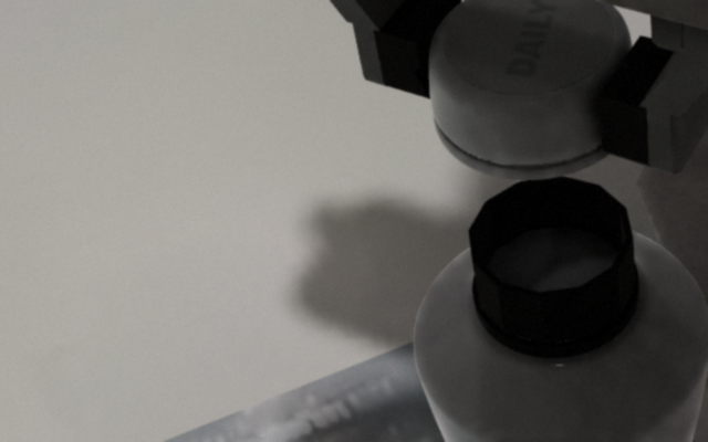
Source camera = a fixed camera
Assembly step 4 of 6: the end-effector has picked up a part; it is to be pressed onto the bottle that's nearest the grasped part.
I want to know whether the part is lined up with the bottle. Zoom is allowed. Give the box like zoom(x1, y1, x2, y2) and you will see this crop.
zoom(308, 0, 708, 400)
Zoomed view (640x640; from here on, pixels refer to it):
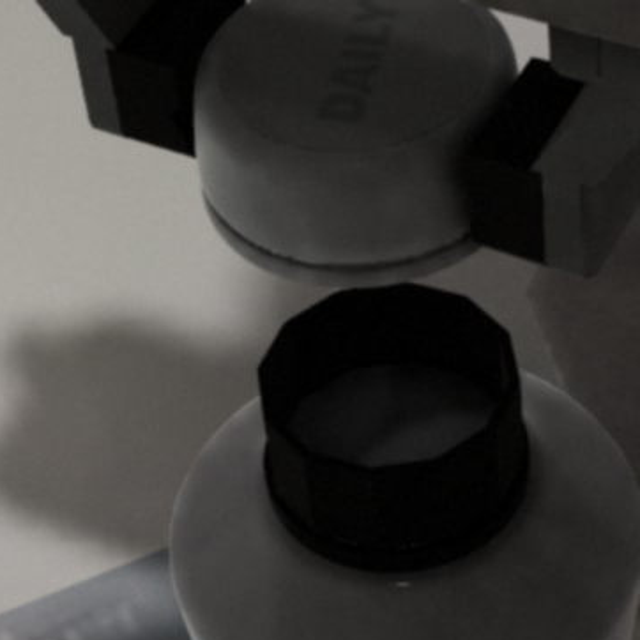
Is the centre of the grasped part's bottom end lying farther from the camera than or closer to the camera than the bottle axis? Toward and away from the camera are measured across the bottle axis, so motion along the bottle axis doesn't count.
farther
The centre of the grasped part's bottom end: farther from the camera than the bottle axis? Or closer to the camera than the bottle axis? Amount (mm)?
4.4 mm farther
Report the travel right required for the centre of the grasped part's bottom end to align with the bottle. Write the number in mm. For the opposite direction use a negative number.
0.3
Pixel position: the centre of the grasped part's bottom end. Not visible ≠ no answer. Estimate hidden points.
[363, 175]
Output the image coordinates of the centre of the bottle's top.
[387, 375]
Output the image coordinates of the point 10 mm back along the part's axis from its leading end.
[357, 115]
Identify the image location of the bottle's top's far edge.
[377, 281]
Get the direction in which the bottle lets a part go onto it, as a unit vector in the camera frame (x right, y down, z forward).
[0.15, 0.68, 0.72]
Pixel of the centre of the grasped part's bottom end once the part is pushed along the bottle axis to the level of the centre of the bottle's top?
[382, 350]
